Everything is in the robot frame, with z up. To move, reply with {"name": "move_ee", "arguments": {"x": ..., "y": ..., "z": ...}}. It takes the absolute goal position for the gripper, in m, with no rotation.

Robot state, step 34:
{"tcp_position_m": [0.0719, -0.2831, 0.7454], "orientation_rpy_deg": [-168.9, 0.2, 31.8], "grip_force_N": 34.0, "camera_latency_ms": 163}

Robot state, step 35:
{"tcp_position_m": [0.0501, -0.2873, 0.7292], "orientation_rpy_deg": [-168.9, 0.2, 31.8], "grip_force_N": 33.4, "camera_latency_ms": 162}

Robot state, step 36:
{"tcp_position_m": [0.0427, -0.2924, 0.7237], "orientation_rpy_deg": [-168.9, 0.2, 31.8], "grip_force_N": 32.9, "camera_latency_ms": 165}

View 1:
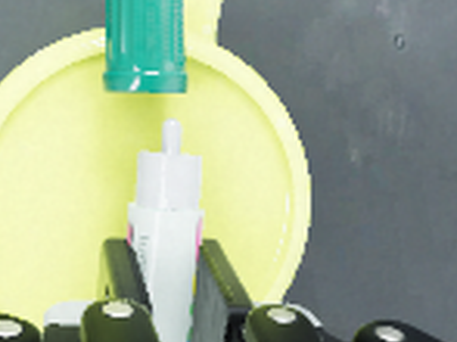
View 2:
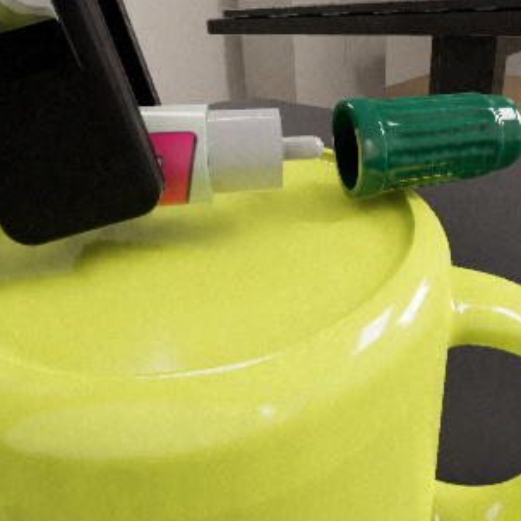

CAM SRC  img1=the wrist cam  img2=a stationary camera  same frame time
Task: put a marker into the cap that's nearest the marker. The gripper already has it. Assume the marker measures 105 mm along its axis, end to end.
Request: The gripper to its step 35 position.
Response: {"name": "move_ee", "arguments": {"x": 0.0501, "y": -0.2873, "z": 0.7292}}
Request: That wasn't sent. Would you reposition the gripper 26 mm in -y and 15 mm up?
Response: {"name": "move_ee", "arguments": {"x": 0.0427, "y": -0.3184, "z": 0.7387}}
